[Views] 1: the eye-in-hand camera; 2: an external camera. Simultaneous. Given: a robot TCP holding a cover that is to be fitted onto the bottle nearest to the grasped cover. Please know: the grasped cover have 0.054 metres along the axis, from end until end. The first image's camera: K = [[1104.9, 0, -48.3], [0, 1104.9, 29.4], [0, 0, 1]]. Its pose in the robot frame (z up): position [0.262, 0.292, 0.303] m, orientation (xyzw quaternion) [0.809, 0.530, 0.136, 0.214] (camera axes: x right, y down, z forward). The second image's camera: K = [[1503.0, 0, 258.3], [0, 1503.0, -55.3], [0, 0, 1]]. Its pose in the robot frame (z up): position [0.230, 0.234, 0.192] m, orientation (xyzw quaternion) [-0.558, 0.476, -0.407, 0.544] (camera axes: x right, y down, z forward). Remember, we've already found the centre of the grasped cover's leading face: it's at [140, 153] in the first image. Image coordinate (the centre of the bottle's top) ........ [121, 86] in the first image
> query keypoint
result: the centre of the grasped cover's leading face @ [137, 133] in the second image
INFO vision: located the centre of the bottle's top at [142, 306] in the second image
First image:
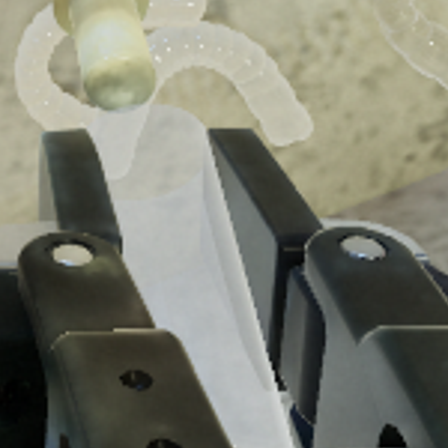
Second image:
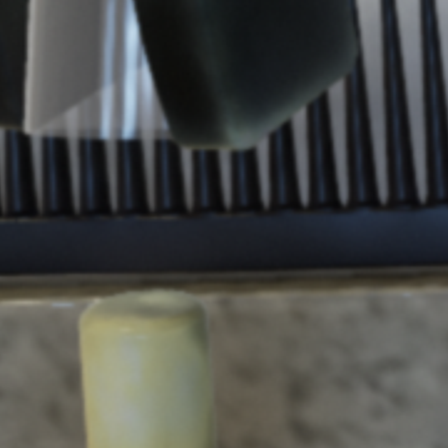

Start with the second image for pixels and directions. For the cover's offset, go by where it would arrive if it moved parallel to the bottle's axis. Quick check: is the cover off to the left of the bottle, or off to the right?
It's off to the right.
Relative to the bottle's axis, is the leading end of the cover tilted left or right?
left
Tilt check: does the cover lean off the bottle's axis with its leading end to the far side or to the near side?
near side
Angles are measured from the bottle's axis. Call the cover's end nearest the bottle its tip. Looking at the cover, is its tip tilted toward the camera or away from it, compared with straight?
toward
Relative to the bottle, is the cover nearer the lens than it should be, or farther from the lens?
Farther
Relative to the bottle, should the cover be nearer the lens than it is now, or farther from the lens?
Nearer
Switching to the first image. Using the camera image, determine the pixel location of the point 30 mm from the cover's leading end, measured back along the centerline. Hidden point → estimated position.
[175, 315]
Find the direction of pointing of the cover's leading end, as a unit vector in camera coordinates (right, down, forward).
[-0.02, -0.63, 0.78]
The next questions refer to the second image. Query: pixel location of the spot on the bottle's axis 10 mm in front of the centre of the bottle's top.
[135, 201]
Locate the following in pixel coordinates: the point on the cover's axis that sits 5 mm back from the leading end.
[138, 80]
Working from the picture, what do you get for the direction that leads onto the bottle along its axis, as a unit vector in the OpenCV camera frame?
[0.06, 1.00, 0.08]
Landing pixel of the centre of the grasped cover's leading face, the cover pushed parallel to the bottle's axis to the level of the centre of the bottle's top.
[149, 297]
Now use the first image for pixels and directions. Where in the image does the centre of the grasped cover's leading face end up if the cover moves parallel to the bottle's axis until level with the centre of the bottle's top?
[126, 97]
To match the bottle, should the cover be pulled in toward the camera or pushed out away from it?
Pulled in
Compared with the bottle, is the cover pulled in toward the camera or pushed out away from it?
Pushed out
